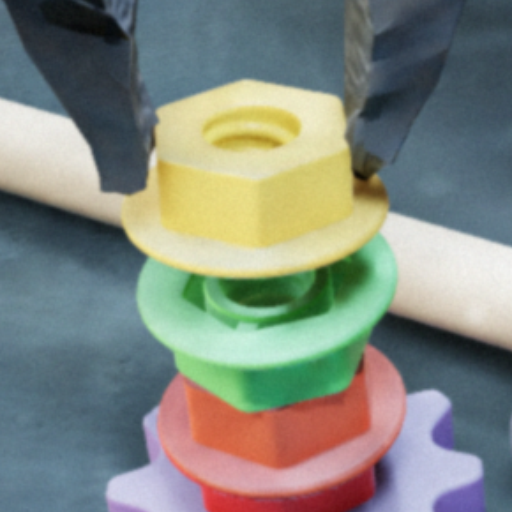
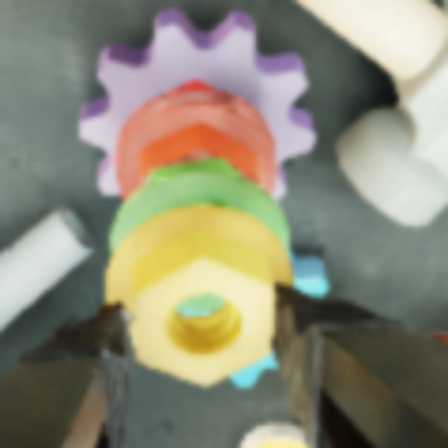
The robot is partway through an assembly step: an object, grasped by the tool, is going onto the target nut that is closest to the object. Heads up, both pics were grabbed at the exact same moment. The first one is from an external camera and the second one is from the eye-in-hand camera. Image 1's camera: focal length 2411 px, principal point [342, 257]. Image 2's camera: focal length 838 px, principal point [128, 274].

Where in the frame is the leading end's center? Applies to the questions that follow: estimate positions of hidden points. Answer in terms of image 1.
[255, 212]
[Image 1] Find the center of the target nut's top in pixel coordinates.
[266, 275]
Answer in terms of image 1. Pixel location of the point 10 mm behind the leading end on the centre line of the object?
[251, 144]
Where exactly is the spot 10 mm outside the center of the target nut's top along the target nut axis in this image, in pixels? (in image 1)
[258, 215]
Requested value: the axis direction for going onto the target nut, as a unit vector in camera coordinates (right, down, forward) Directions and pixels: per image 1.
[0.08, 0.78, 0.62]
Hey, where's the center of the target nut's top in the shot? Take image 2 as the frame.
[199, 248]
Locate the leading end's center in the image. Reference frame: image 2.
[198, 286]
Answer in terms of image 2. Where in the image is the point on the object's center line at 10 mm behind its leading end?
[203, 317]
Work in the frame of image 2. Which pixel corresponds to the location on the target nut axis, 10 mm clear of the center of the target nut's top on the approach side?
[200, 282]
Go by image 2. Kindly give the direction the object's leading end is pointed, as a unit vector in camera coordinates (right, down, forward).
[-0.01, -0.53, 0.85]
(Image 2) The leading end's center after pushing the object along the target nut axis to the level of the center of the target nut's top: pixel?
[197, 249]
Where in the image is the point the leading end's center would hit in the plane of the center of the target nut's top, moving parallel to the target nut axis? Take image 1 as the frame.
[264, 277]
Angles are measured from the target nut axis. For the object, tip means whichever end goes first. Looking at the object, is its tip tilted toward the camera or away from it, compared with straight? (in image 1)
toward
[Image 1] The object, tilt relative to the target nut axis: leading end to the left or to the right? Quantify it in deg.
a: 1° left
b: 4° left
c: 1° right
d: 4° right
b
